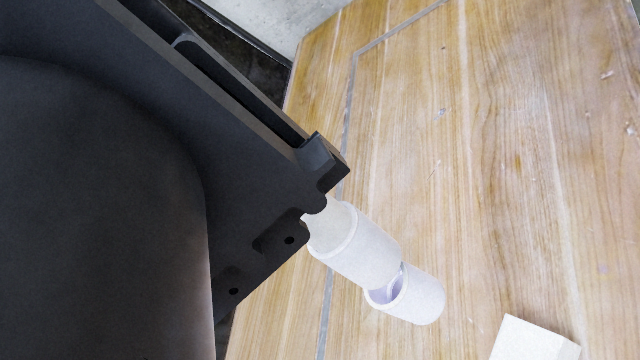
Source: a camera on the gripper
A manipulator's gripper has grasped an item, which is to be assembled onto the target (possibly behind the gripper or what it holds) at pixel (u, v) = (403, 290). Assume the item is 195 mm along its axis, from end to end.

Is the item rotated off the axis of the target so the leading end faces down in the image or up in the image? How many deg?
6.8 deg down
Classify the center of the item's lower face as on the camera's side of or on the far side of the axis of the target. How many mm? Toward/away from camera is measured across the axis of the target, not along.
4 mm to the camera's side
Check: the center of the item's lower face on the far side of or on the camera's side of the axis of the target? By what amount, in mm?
4 mm to the camera's side
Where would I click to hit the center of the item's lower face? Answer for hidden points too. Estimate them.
x=377, y=262
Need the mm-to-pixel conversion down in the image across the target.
1.6
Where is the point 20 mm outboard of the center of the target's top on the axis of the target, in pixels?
x=384, y=281
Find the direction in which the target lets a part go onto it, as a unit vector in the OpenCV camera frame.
[0.70, 0.42, 0.57]
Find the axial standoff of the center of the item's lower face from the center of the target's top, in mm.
38
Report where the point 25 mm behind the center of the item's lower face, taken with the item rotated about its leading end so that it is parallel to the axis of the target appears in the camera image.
x=348, y=248
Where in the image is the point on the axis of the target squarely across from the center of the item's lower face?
x=366, y=273
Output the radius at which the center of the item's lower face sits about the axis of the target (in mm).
10
